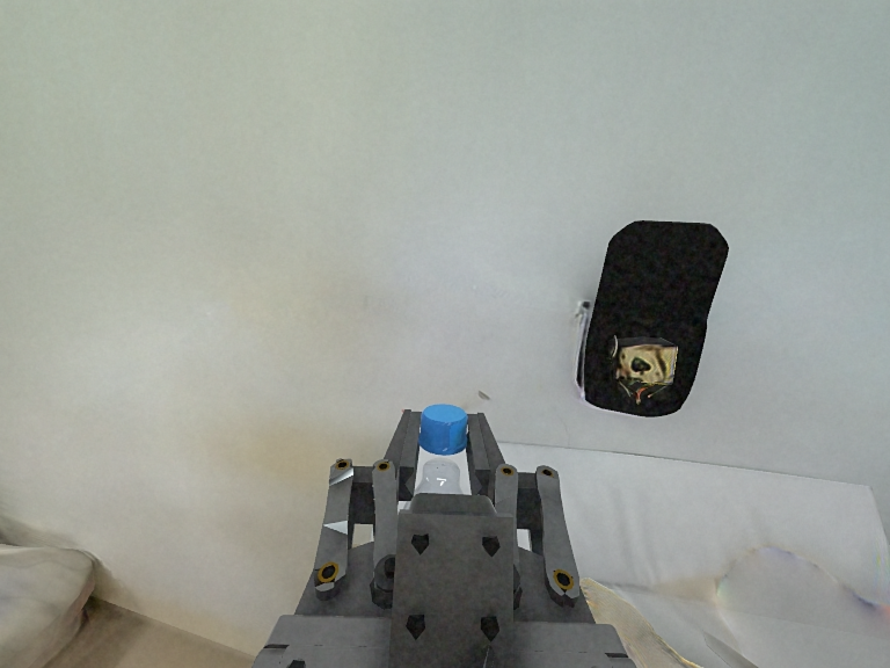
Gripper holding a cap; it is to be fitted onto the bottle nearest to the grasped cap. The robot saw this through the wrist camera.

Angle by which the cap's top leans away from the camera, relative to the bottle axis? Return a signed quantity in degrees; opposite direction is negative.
+7

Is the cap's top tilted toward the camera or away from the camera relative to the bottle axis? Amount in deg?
Away, 7°

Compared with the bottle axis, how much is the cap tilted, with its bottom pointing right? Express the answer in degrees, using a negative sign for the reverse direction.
+1

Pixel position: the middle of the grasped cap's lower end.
(442, 441)

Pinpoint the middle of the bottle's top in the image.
(441, 470)

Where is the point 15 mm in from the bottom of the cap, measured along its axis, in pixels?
(444, 420)

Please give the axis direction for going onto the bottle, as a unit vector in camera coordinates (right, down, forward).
[-0.07, 0.96, 0.26]

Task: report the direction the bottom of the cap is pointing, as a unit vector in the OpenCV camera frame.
[-0.06, 0.99, 0.15]

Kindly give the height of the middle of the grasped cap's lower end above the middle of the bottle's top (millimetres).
20.9 mm

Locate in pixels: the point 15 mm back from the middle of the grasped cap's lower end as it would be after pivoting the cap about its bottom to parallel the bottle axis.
(444, 422)
